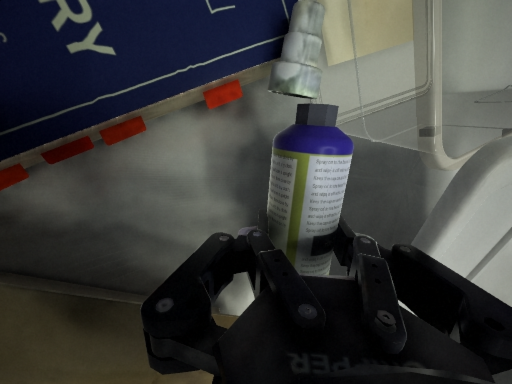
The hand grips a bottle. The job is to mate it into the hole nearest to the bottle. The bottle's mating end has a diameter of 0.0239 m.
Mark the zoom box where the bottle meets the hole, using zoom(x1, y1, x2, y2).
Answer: zoom(220, 60, 410, 250)
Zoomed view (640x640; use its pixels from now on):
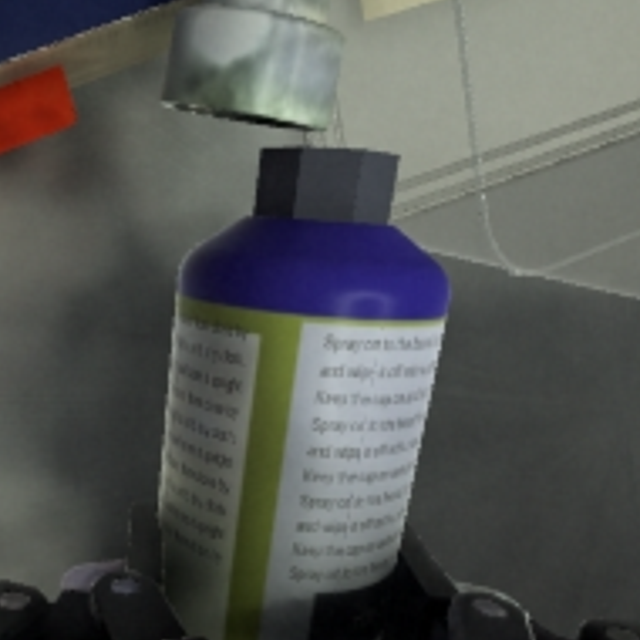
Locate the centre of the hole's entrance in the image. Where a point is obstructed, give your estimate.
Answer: (242, 117)
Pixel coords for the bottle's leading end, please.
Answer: (327, 153)
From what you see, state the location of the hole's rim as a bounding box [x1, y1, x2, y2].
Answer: [170, 104, 315, 129]
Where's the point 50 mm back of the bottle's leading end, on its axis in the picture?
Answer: (290, 416)
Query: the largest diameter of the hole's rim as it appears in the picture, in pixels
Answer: 147 px
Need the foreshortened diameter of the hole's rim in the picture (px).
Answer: 8 px
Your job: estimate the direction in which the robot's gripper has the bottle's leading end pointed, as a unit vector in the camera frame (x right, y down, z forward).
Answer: [0.06, -0.95, -0.31]
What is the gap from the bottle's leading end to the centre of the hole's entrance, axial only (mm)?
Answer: 4 mm
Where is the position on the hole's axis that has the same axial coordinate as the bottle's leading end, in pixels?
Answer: (238, 139)
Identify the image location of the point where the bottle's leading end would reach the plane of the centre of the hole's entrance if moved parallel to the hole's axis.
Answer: (332, 131)
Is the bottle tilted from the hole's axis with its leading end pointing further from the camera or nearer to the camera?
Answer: further
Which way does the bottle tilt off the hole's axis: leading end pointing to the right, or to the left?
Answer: left
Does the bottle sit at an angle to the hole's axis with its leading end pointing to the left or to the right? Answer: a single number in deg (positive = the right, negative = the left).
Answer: -6
